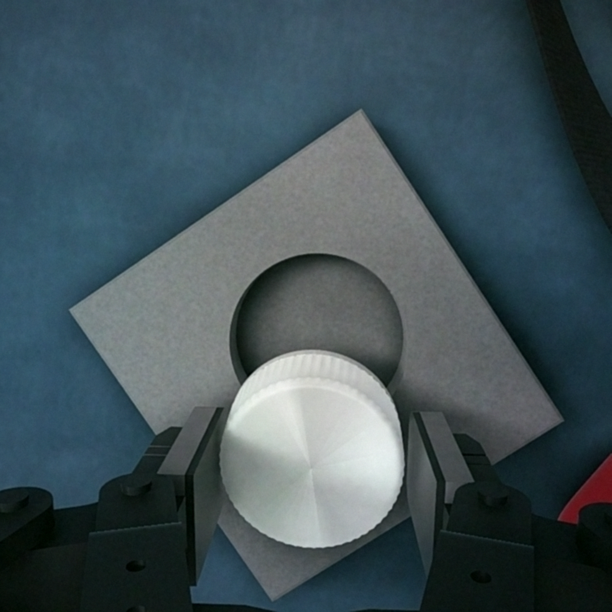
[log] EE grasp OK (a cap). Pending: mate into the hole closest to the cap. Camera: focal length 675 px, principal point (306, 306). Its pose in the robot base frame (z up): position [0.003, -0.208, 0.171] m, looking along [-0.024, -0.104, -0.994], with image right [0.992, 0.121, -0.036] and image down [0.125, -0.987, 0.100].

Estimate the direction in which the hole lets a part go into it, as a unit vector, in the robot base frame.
[0.00, 0.00, -1.00]
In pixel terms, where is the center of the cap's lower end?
(314, 430)
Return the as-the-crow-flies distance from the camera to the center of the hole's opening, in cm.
16.5 cm
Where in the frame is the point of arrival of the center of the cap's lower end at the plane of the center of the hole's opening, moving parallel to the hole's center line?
(314, 424)
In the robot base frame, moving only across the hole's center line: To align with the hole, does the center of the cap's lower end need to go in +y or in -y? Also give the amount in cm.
+y, 2.01 cm
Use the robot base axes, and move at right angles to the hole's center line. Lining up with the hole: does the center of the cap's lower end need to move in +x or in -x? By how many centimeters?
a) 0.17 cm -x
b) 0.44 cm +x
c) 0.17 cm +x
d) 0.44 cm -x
a
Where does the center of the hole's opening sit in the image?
(318, 344)
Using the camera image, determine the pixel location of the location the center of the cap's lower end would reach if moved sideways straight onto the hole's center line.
(317, 347)
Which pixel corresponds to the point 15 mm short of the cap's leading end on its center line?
(312, 460)
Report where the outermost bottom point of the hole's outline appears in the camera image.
(318, 433)
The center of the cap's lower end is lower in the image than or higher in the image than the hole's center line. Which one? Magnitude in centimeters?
Lower, 2.02 cm
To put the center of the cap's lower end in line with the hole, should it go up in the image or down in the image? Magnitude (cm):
Up, 2.02 cm
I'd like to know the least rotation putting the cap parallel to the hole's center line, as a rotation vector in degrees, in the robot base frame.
[-9, -1, 0]
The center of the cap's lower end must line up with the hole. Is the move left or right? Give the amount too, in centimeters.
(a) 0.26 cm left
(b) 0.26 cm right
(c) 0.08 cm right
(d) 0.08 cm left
c
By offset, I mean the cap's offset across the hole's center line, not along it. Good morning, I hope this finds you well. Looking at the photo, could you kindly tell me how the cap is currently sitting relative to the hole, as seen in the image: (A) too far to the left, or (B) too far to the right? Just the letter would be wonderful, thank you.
A
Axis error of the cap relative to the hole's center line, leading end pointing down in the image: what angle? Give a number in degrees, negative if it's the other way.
-9
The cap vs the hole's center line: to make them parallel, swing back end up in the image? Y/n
Yes
